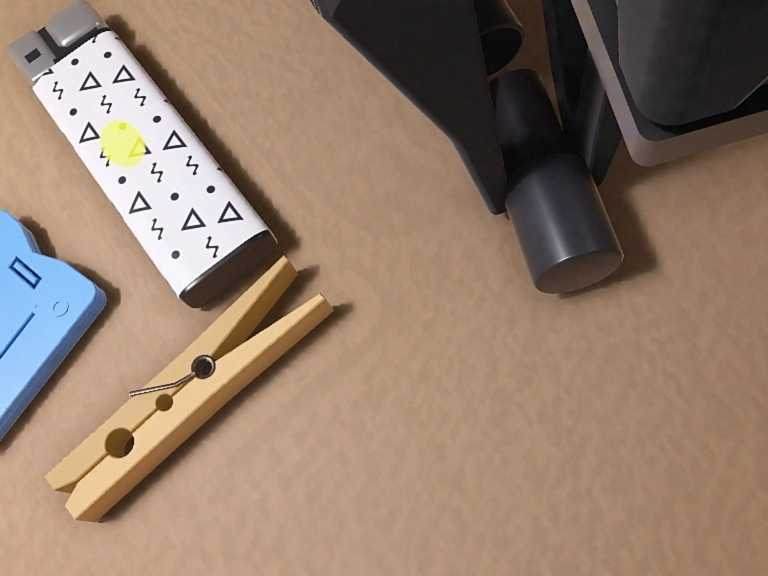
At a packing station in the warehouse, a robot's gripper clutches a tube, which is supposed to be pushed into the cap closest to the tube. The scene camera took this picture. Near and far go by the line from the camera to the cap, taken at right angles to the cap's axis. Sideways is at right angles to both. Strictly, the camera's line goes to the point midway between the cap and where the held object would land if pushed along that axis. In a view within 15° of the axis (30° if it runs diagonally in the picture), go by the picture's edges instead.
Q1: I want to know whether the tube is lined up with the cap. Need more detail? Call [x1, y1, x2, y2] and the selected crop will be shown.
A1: [320, 0, 690, 370]
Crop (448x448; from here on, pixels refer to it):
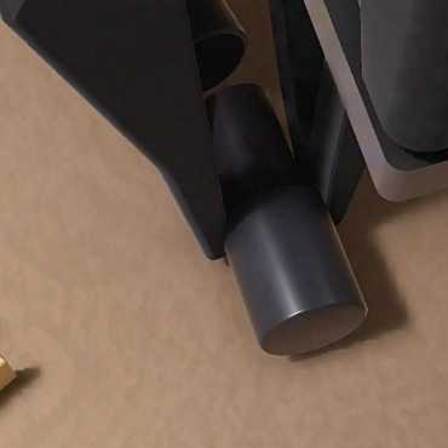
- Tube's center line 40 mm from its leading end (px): [306, 311]
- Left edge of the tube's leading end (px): [194, 126]
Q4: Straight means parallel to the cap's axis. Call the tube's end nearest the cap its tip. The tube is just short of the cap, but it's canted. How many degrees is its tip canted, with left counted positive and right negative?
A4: -9°
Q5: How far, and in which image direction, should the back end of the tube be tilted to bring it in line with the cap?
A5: 9° to the right
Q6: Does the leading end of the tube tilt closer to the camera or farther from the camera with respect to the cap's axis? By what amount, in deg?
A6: Farther, 5 degrees
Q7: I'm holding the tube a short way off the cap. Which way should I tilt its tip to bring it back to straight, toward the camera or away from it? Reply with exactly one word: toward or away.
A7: toward
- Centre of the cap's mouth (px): [204, 66]
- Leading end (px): [230, 109]
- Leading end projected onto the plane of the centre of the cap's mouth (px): [204, 65]
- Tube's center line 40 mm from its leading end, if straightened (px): [345, 299]
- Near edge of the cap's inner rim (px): [192, 45]
